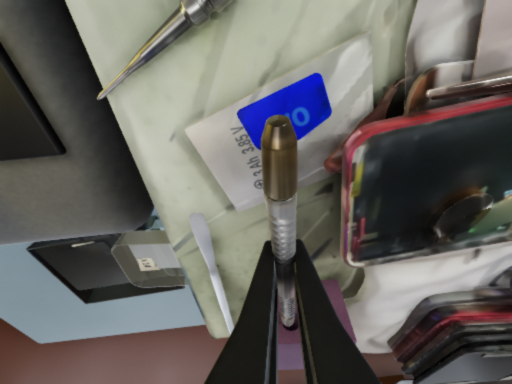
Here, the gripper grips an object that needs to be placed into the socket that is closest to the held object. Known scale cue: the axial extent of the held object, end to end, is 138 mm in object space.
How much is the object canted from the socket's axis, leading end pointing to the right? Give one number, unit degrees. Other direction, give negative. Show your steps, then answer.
Leading end at [288, 321]
50 mm back along its center line: [286, 293]
If it were straight, that would be at [283, 273]
The difference has a component of 1.7 px to the right
At about 2.11 px/mm, that's 1.7 / 2.11 = 0.8 mm
Its rear end leans asin(0.8 / 50) = 1° that way, so its leading end points to the left
Answer: -1

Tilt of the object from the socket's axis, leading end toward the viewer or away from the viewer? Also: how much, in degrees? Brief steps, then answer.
If it were straight, the object would be seen about 24° from end-on
It's seen about 13° from end-on
Its rear end leans 24 - 13 = 11° toward the viewer, so its leading end points away from the viewer
Answer: away, 11°

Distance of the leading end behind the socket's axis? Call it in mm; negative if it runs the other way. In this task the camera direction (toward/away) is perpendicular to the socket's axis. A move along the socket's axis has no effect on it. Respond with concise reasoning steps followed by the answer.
Leading end at [288, 321], socket at [290, 320]
Gap along the axis ≈ 2.9 mm
Pushed straight in, it lands at [288, 323]
Its miss has a component of 2.8 px toward the viewer
Scale that way ≈ 1.68 px/mm
Offset = 2.8 / 1.68 = 1.7 mm
Answer: -1.7

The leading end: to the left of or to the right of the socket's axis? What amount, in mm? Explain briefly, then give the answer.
Leading end at [288, 321], socket at [290, 320]
Gap along the axis ≈ 2.9 mm
Pushed straight in, it lands at [288, 323]
Its miss has a component of 2.9 px to the left
Scale that way ≈ 1.6 px/mm
Offset = 2.9 / 1.6 = 1.8 mm
Answer: left, 1.8 mm

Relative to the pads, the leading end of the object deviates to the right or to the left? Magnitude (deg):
0°
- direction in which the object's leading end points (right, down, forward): [0.12, 0.67, 0.73]
